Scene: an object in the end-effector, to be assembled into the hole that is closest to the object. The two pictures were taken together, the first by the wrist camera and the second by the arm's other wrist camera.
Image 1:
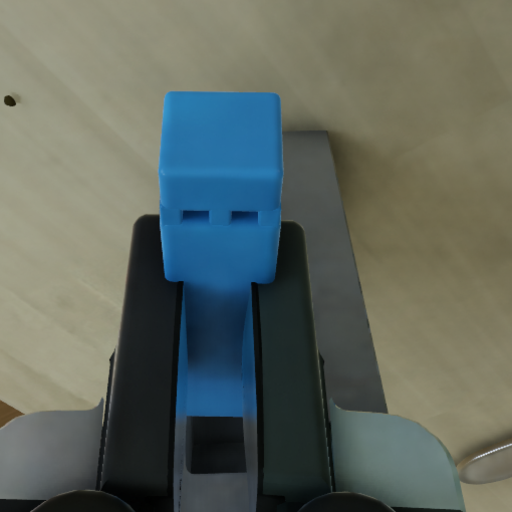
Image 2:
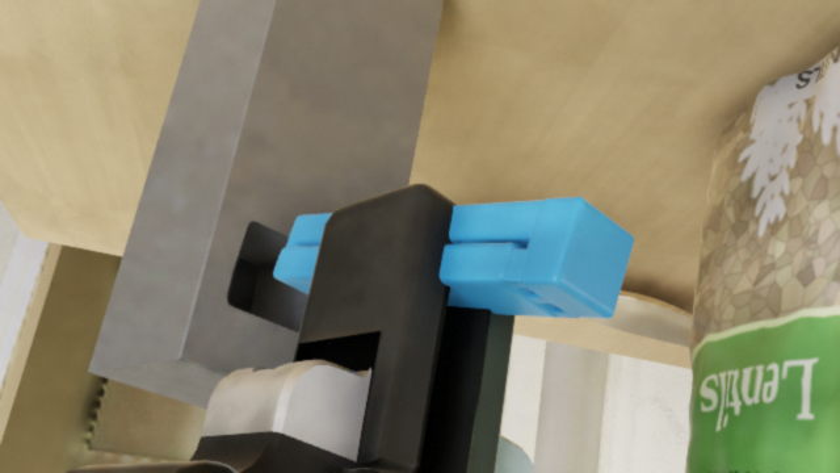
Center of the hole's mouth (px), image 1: [235, 428]
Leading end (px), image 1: [219, 384]
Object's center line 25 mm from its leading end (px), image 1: [220, 308]
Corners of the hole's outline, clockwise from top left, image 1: [185, 388], [281, 385], [290, 471], [185, 474]
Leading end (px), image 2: [308, 259]
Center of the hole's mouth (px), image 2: [275, 276]
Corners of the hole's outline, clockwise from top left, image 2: [246, 217], [321, 252], [303, 334], [224, 303]
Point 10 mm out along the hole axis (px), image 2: [310, 268]
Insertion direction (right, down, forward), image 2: [-0.69, 0.16, 0.70]
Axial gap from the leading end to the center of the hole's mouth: 12.9 mm
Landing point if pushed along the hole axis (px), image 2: [263, 270]
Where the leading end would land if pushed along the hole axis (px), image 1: [219, 427]

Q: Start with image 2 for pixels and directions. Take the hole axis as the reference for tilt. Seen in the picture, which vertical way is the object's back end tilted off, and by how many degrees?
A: Down, 9°

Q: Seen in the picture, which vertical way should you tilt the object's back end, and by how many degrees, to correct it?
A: Up, 9°

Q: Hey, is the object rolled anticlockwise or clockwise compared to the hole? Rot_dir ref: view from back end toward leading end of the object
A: Clockwise

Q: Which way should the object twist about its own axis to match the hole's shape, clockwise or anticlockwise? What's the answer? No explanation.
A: Anticlockwise

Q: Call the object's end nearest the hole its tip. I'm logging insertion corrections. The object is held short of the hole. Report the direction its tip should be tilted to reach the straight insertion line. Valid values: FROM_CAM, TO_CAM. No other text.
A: TO_CAM

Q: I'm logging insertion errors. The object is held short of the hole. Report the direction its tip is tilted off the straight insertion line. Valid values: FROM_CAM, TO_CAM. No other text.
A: FROM_CAM

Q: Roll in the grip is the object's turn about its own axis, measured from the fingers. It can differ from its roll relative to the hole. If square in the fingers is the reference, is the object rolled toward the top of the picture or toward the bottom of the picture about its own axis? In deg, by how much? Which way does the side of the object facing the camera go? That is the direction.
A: 0°

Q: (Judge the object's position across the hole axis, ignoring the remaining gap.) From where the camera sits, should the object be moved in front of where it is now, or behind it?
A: behind

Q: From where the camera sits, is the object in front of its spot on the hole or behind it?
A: in front

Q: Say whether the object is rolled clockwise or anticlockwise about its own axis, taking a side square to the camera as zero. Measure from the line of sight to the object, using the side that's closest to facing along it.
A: Clockwise

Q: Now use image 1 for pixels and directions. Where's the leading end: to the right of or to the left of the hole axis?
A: Left

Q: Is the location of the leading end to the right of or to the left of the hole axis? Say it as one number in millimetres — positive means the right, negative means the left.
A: -2.7
